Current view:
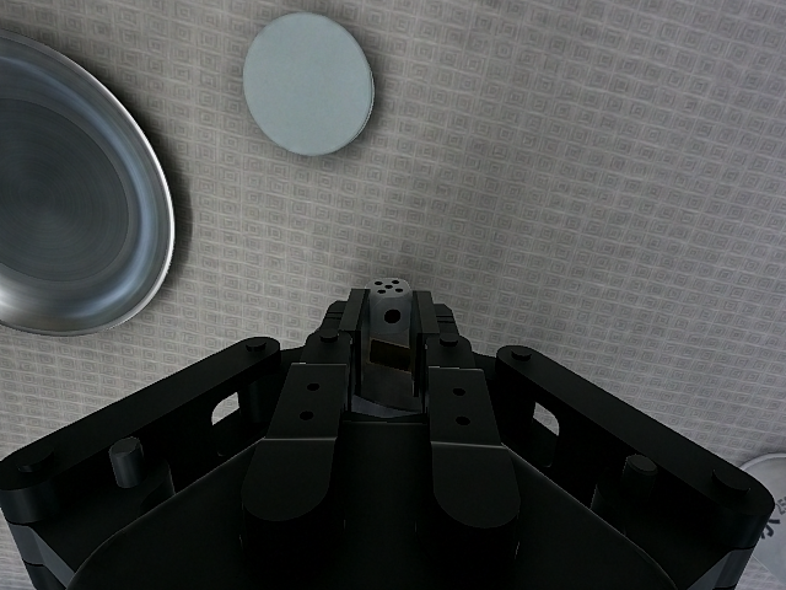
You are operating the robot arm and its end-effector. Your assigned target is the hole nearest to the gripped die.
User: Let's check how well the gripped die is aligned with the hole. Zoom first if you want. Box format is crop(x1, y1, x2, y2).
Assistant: crop(330, 240, 470, 380)
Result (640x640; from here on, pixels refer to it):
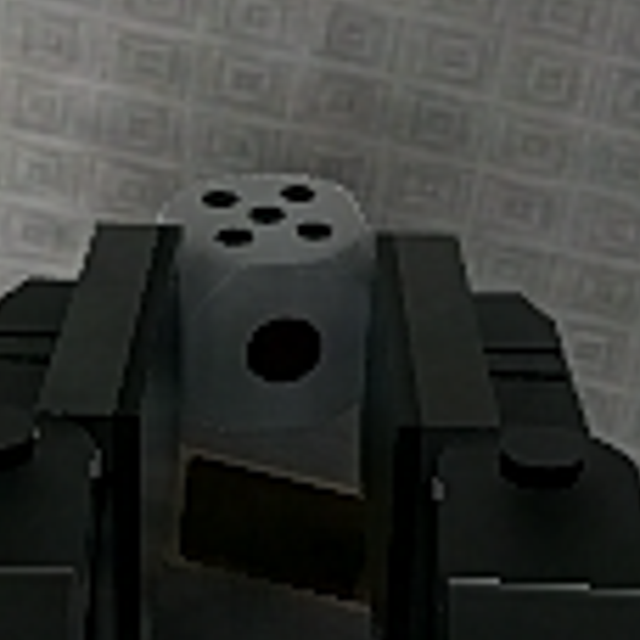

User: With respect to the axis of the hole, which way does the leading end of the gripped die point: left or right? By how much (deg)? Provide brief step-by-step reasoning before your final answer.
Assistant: Leading end at (263, 383)
10 mm back along its center line: (265, 282)
If it were straight, that would be at (295, 281)
The difference has a component of 27.7 px left
At about 11.92 px/mm, that's 27.7 / 11.92 = 2.3 mm
Its back end leans asin(2.3 / 10) = 13° that way, so its leading end points right
Final answer: 13° right

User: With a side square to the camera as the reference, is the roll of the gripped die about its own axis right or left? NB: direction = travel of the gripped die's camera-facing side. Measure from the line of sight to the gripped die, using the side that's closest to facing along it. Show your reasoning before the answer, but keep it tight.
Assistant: Across its leading end, its midline runs from (169, 392) to (355, 374)
Square to the camera, that would run from (168, 381) to (358, 385)
So it's rolled about 12° right
Final answer: Right

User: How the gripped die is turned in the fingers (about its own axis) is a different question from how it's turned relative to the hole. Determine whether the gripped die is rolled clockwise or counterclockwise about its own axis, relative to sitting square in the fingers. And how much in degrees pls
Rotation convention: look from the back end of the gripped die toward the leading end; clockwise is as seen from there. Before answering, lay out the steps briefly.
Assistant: Across its leading end, its midline runs from (169, 392) to (355, 374)
Square in the fingers, that would run from (168, 380) to (358, 386)
So it's rolled about 13° counterclockwise
Final answer: 13° counterclockwise

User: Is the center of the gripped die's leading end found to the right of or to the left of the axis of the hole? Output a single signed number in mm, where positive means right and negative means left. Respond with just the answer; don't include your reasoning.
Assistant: -5.8

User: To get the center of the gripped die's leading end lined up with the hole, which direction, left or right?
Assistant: Right

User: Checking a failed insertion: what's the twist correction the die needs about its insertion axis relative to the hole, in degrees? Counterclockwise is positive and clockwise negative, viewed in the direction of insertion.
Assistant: -13°

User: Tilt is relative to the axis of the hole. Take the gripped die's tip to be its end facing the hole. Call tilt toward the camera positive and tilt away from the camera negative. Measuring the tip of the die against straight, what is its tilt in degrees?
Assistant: -9°

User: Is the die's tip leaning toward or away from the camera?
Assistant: It's leaning away from the camera.
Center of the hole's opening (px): (286, 529)
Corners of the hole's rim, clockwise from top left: (188, 453), (384, 502), (394, 611), (177, 558)
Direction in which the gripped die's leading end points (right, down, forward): [-0.02, 0.87, 0.49]
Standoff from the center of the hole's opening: 12.0 mm
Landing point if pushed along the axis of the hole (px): (226, 501)
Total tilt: 16°
